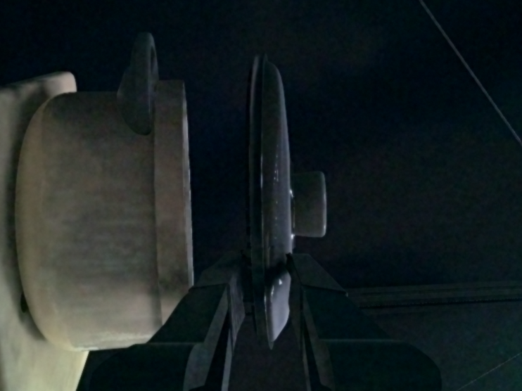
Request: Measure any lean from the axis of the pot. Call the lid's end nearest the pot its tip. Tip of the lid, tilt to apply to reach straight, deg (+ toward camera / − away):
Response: 10°
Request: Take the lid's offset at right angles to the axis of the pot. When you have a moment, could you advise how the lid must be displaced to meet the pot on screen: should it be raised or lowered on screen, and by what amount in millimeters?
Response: Lowered, 5 mm
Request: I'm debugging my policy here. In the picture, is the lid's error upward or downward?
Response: Upward
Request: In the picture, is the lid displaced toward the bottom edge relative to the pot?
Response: No
